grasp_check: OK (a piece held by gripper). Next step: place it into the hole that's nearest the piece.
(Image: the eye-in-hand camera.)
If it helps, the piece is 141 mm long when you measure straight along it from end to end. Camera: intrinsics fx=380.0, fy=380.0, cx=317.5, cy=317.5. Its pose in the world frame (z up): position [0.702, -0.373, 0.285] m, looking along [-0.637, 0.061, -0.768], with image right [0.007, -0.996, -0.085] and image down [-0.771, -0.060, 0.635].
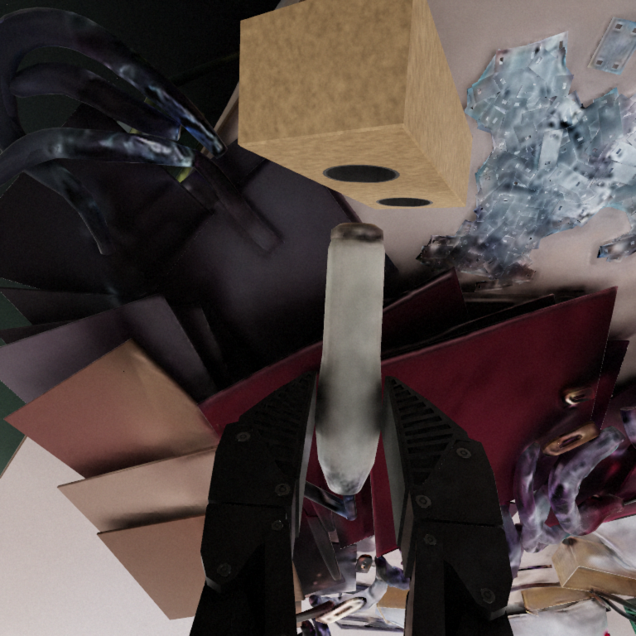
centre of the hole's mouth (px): [360, 174]
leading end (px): [357, 225]
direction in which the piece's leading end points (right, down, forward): [0.04, -0.99, -0.12]
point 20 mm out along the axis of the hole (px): [357, 223]
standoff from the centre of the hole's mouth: 19.8 mm
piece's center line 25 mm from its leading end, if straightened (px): [354, 281]
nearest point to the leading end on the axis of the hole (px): [357, 223]
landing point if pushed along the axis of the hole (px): [360, 178]
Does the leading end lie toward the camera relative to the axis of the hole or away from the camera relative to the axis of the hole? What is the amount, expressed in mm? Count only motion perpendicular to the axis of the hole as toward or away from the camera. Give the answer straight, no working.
away, 6.6 mm
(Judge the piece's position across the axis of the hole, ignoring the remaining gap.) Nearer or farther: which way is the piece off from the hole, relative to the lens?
Farther
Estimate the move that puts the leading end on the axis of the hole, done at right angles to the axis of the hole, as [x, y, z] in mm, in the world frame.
[3.5, 0.2, 5.6]
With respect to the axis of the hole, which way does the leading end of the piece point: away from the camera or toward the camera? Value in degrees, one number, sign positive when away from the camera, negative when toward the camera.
+0.8
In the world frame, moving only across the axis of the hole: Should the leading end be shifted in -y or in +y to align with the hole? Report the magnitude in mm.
+y, 0.2 mm
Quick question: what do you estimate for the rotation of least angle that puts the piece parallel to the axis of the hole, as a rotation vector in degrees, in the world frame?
[0, -1, -1]
